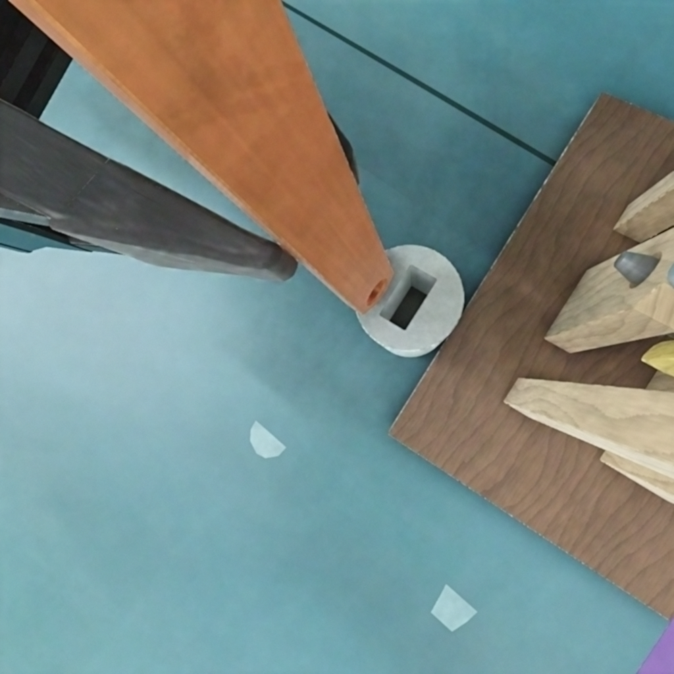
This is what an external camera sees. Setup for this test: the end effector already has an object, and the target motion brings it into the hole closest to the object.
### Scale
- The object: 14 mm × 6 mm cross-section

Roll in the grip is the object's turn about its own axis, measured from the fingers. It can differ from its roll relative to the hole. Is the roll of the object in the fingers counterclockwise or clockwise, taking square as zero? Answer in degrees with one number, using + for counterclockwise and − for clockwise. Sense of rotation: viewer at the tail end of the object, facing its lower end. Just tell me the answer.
-4
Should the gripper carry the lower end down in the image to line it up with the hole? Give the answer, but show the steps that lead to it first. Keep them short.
Lower end at (372, 291), hole at (407, 297)
Gap along the axis ≈ 0.5 mm
Pushed straight in, it lands at (372, 292)
Its miss has a component of 6.3 px up in the image
Scale that way ≈ 3.58 px/mm
Offset = 6.3 / 3.58 = 1.8 mm
Answer: yes
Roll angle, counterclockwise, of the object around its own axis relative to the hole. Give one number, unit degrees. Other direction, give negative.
-4
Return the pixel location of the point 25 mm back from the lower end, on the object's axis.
(353, 265)
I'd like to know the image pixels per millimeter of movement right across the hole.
3.7
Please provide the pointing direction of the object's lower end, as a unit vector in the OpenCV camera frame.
[0.25, 0.13, 0.96]
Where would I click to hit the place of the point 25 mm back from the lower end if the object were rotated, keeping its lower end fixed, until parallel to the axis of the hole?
(360, 270)
